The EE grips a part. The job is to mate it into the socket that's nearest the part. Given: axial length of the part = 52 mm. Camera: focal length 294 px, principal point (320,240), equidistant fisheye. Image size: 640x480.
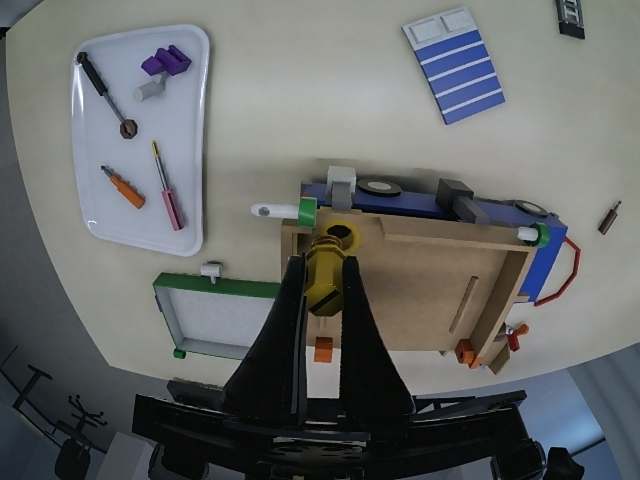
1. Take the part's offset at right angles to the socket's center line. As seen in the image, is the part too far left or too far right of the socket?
Too far left
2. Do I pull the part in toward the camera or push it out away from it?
Push it out away from the camera, 3.9 mm.
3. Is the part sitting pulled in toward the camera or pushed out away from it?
Pulled in toward the camera, 3.9 mm.
